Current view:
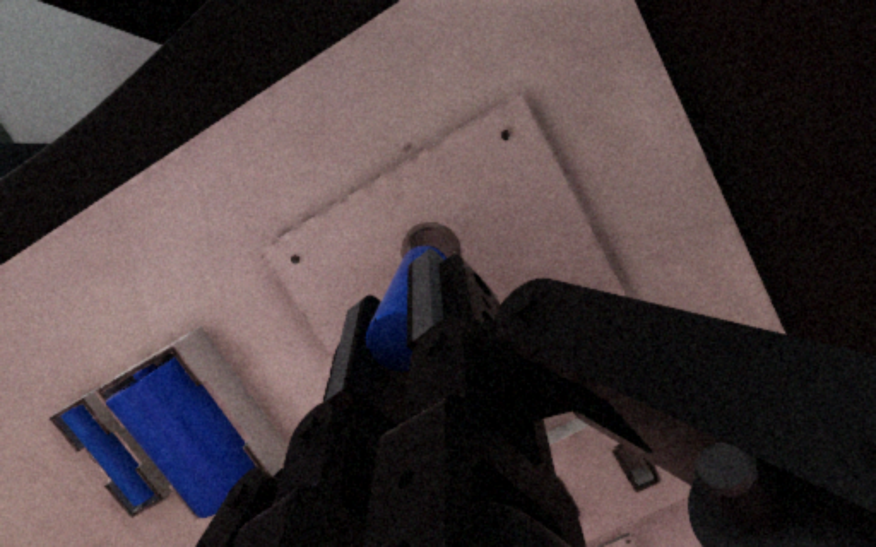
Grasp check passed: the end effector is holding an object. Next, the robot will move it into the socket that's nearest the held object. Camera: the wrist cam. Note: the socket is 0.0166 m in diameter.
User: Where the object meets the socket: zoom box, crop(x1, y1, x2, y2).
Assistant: crop(340, 220, 520, 400)
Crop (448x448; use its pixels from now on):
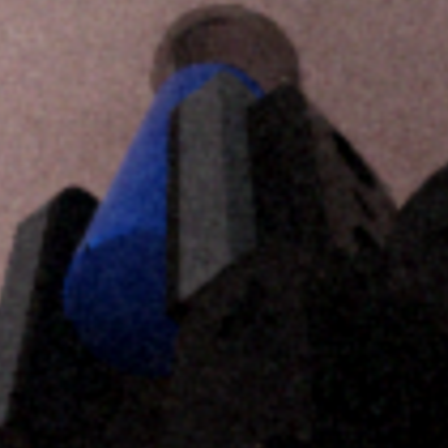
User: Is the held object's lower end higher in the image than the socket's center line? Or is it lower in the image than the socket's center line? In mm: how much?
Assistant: higher, 0.2 mm
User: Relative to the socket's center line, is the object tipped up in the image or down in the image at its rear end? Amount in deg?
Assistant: down, 7°
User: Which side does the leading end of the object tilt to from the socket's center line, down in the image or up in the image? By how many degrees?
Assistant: up, 7°
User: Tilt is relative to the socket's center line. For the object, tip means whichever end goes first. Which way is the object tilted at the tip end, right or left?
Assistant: Right
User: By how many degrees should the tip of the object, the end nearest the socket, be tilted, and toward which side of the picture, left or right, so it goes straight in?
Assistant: 3° to the left
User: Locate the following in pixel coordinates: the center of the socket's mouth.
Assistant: (226, 79)
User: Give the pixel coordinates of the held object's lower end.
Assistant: (212, 120)
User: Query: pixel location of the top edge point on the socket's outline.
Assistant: (226, 23)
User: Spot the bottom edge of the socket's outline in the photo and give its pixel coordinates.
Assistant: (226, 135)
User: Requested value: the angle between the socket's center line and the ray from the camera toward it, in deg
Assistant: 12°
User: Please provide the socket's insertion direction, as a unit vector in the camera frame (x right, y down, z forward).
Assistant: [0.04, -0.24, 0.97]
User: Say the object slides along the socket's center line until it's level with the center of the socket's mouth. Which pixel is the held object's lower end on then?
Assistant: (223, 78)
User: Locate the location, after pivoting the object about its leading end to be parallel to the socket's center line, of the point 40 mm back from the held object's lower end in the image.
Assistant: (186, 214)
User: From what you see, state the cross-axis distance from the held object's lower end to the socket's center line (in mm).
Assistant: 0.5 mm
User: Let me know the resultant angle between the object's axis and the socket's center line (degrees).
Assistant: 8°
